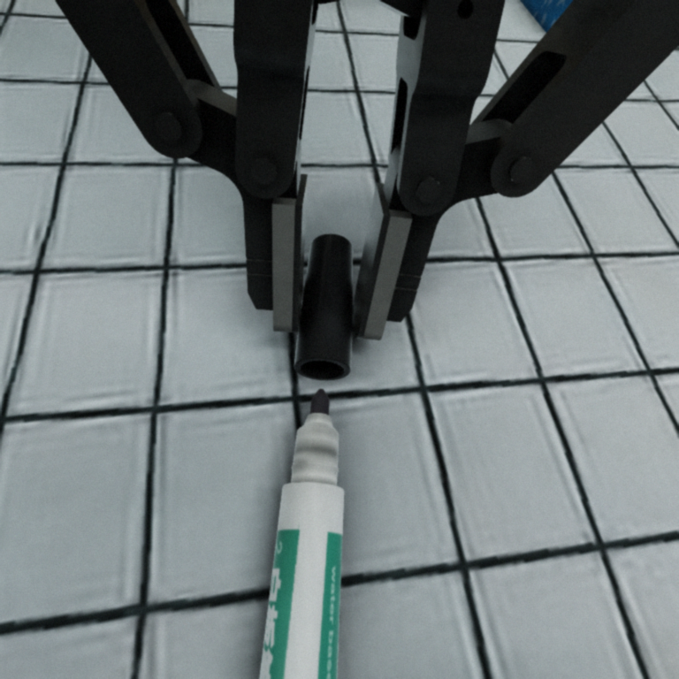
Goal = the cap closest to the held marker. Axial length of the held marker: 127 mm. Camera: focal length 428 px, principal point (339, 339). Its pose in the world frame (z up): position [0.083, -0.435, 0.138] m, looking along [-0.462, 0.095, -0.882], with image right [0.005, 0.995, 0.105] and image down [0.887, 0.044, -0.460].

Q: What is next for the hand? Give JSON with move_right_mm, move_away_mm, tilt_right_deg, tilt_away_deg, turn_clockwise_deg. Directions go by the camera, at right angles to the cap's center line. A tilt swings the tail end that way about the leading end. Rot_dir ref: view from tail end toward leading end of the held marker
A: {"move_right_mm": -0.1, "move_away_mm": -0.3, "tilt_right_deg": 0, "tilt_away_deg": 3, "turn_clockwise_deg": 0}
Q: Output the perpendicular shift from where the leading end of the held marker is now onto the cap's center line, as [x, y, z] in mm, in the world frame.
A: [0.0, -0.1, 0.3]
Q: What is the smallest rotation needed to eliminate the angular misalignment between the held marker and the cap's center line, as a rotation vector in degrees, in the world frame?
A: [0, 3, 0]
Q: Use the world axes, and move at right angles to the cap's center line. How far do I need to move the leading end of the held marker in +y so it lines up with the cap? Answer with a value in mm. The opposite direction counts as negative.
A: -0.1
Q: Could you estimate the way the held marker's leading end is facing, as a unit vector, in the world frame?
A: [-1.00, 0.06, -0.04]
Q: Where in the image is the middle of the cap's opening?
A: (322, 370)
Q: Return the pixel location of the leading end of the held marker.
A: (321, 389)
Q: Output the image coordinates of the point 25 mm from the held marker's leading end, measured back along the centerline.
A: (313, 484)
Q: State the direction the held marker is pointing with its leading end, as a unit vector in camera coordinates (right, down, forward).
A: [0.05, -0.86, 0.51]
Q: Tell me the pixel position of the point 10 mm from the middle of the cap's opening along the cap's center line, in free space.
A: (319, 404)
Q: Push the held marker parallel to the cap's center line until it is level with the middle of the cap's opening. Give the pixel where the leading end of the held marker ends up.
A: (322, 370)
